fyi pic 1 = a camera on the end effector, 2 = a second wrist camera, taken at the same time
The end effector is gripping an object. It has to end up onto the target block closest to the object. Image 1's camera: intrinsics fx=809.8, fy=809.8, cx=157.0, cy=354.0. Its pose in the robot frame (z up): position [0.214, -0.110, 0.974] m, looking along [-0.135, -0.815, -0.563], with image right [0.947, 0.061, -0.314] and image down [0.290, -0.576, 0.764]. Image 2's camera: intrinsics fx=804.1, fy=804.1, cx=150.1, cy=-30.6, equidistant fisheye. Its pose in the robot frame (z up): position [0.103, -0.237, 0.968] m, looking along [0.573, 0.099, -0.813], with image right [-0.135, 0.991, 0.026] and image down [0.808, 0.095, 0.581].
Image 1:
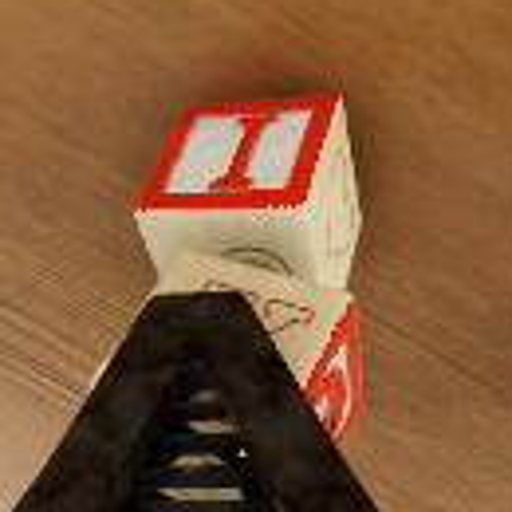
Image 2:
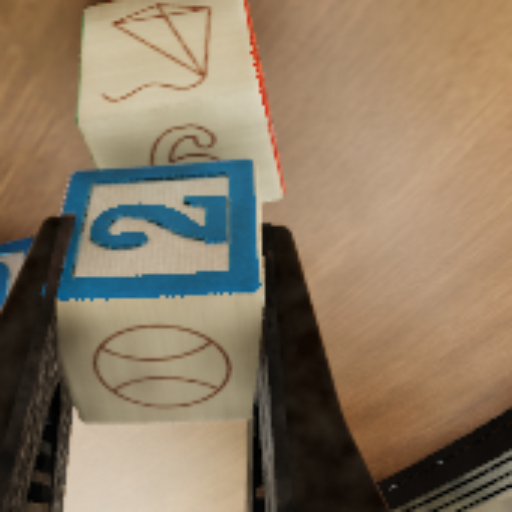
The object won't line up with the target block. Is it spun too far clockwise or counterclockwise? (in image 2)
It's spun 6° too far clockwise.
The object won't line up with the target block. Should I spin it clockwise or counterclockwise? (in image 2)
Spin it 6° counterclockwise.
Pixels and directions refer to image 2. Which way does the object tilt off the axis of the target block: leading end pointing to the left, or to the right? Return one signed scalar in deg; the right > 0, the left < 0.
5
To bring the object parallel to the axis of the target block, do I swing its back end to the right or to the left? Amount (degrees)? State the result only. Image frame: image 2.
Right, 5 degrees
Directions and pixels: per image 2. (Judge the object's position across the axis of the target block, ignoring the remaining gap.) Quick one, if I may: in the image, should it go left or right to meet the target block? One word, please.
right
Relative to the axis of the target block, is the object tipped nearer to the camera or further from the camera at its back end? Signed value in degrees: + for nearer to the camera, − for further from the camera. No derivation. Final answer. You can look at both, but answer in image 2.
13
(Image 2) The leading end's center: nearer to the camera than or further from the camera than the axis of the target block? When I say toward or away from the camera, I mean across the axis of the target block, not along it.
Further
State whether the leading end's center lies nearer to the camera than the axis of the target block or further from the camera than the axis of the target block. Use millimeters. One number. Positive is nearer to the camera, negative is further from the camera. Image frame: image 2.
-9.0
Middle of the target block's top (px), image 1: (234, 276)
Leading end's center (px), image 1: (276, 325)
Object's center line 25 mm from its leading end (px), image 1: (205, 446)
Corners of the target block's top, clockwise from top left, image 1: (128, 210), (305, 206), (333, 337), (178, 330)
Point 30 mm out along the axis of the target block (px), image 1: (182, 417)
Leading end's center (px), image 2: (173, 231)
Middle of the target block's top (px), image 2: (187, 166)
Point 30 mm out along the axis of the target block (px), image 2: (198, 322)
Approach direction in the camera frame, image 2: [-0.03, -0.58, 0.81]
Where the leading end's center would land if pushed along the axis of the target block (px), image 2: (171, 200)
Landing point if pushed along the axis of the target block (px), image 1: (286, 296)
